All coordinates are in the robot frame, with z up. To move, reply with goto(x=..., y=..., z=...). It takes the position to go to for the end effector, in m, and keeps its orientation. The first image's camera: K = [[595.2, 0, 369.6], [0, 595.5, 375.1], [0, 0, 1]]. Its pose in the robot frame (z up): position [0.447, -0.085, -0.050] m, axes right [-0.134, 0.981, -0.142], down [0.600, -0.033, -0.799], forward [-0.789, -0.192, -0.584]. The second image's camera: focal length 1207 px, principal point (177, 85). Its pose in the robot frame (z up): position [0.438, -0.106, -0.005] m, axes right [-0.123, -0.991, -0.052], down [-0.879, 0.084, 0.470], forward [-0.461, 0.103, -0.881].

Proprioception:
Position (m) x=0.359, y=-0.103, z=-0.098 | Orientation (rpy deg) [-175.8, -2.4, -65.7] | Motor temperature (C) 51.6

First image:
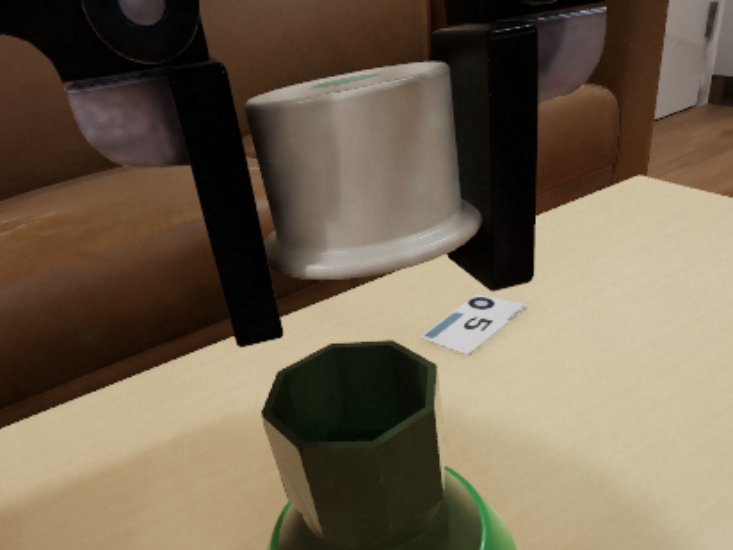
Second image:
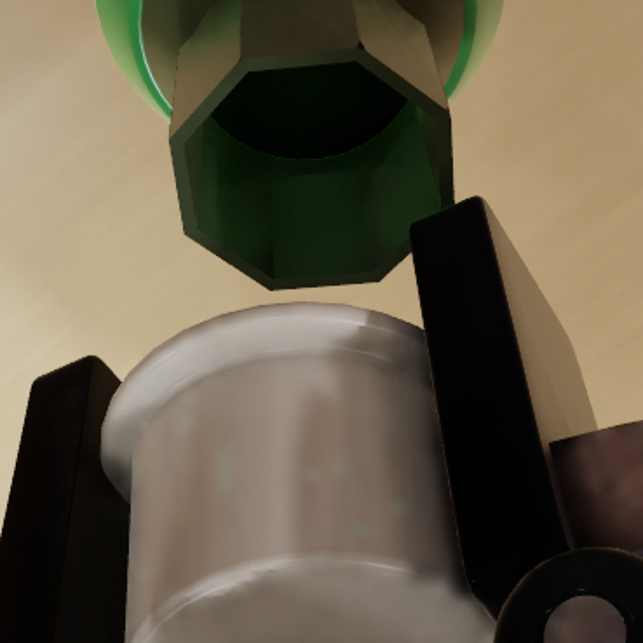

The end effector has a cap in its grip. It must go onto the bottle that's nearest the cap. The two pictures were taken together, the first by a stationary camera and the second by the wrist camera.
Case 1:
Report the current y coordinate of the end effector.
-0.103 m

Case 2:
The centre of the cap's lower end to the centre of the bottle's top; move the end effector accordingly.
goto(x=0.376, y=-0.107, z=-0.116)
